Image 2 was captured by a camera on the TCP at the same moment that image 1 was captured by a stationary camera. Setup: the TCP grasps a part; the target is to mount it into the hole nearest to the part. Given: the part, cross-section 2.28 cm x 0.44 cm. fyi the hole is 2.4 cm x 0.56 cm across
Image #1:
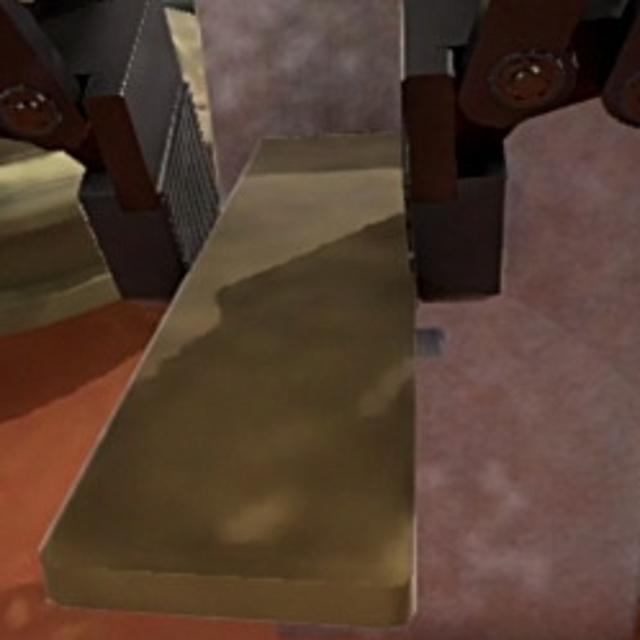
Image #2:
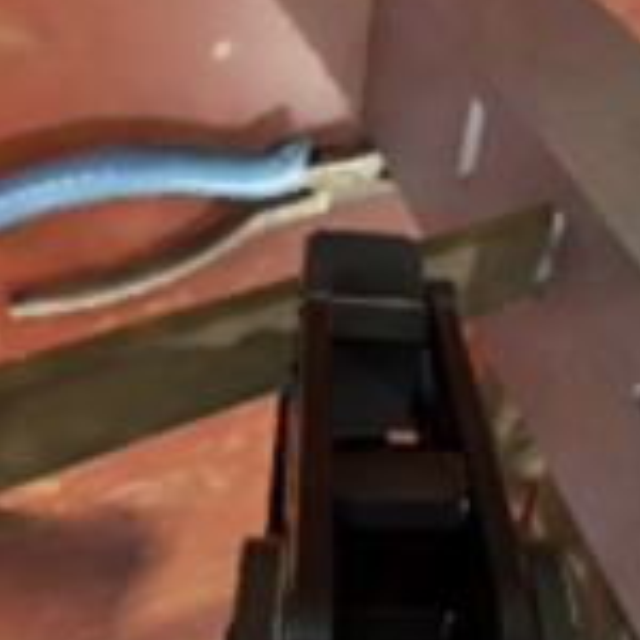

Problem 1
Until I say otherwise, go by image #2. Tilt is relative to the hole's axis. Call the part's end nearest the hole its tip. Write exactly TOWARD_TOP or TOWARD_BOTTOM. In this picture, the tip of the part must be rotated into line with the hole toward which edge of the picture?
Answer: TOWARD_BOTTOM
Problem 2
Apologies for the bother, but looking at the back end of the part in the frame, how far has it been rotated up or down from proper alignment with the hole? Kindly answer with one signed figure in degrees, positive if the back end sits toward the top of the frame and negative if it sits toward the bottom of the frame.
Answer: -3°
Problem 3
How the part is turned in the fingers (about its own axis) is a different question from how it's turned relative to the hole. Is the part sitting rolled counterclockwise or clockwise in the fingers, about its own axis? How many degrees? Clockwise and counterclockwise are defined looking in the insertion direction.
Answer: clockwise, 1°
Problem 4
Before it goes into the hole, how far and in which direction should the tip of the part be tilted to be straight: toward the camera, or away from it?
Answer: 7° toward the camera
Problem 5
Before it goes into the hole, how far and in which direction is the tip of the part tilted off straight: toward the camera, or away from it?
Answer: 7° away from the camera
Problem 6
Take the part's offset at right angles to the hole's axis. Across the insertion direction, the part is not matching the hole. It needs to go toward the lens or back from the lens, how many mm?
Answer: Back from the lens, 3.5 mm.
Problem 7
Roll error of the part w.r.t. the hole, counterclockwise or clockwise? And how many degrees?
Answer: 0°
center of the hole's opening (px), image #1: (358, 148)
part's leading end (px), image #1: (337, 147)
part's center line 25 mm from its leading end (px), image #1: (322, 203)
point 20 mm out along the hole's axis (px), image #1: (361, 207)
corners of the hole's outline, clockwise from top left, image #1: (277, 137), (440, 125), (441, 160), (280, 170)
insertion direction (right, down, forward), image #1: [0.14, -0.43, 0.89]
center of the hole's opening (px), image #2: (544, 253)
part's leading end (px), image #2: (538, 252)
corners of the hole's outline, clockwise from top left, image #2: (549, 199), (564, 218), (539, 305), (526, 284)
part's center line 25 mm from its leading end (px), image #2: (428, 288)
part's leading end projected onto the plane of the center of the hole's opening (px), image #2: (551, 248)
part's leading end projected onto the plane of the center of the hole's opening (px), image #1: (337, 139)
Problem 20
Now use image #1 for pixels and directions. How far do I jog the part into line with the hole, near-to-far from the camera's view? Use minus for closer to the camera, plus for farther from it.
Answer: +1.6 mm
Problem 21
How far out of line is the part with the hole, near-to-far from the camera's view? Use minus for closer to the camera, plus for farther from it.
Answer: -1.6 mm
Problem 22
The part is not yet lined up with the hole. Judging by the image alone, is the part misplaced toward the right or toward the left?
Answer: Toward the left
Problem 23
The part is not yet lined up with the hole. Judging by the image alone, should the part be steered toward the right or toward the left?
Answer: Toward the right
